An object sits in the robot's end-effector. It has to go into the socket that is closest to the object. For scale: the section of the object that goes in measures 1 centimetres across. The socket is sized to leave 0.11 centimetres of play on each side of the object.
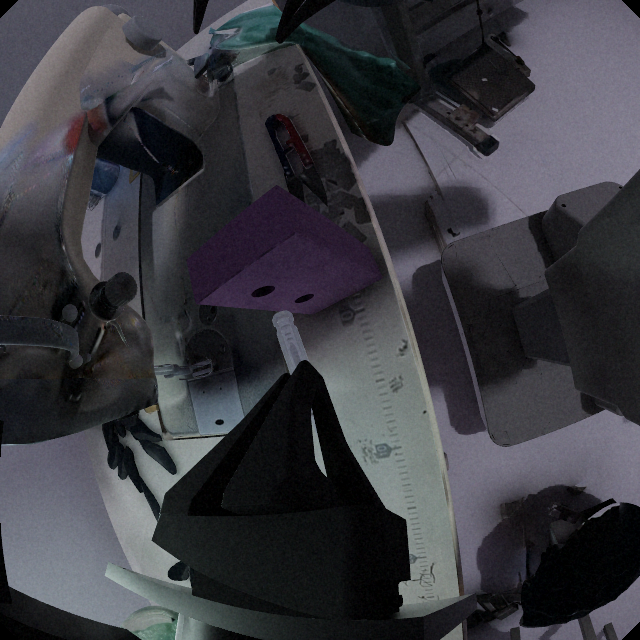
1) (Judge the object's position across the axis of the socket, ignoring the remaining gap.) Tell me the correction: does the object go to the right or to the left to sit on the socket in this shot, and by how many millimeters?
To the left, 5 millimeters
